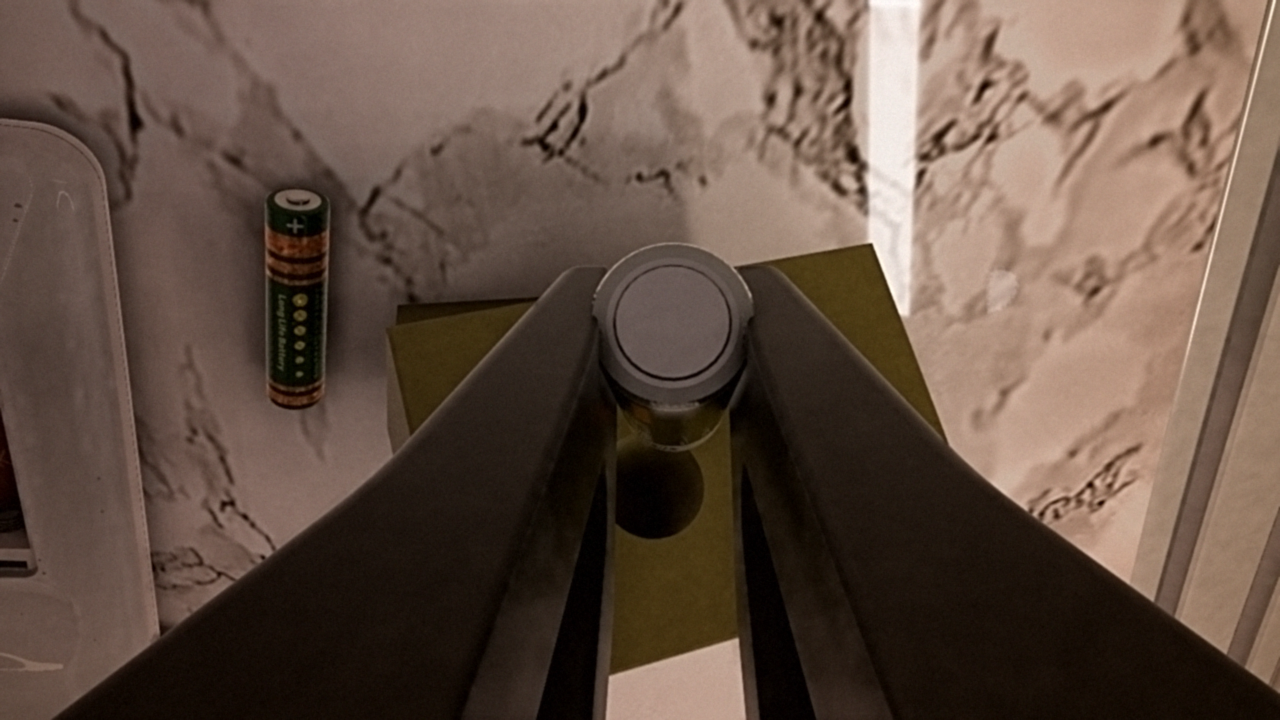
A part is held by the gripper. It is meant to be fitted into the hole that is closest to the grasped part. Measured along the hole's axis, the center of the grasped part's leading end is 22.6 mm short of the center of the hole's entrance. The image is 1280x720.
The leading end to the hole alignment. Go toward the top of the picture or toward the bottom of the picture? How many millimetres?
3.0 mm down

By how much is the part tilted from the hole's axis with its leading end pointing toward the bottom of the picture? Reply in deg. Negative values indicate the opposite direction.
-12

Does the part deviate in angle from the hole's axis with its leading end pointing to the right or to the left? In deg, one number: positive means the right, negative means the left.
+15

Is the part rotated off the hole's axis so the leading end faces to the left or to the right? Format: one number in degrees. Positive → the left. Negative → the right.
-15
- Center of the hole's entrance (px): [651, 484]
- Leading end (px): [673, 401]
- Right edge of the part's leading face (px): [723, 404]
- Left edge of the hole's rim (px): [597, 481]
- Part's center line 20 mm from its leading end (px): [673, 374]
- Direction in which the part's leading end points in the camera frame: [0.03, 0.16, 0.99]
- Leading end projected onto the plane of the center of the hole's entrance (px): [626, 459]
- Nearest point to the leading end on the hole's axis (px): [704, 432]
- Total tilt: 19 degrees
